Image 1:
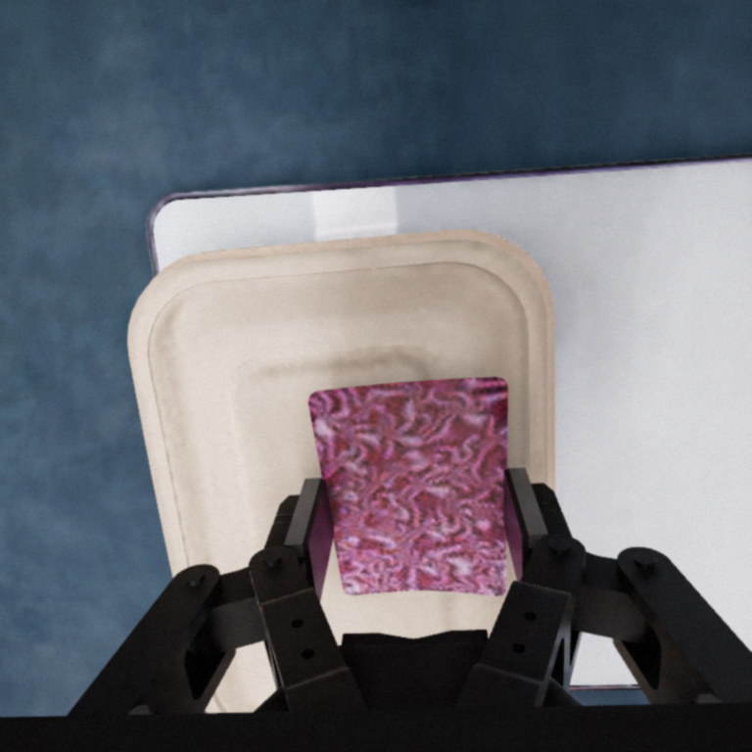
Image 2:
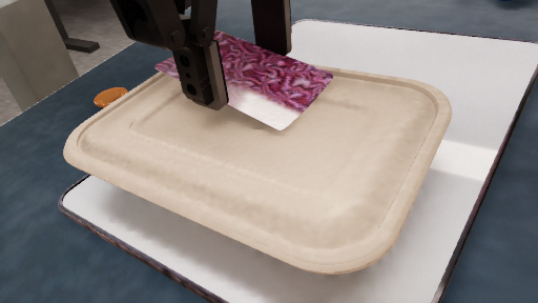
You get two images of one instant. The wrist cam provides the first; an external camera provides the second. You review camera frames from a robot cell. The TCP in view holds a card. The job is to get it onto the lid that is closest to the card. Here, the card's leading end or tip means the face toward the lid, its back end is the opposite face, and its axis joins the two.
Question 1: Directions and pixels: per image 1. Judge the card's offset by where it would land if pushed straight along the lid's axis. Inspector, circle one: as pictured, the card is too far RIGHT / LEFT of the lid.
Right
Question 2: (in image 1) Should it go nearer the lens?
No
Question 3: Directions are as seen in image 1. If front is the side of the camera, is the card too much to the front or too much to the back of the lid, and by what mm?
Too much to the front, 22.6 mm.
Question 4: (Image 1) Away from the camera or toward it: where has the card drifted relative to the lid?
Toward it
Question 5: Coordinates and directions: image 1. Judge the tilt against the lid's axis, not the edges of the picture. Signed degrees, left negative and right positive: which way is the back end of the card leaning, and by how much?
+3°
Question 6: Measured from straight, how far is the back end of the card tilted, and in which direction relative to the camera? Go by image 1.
14°, away from the camera
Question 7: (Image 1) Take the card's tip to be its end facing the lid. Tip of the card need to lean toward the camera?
No
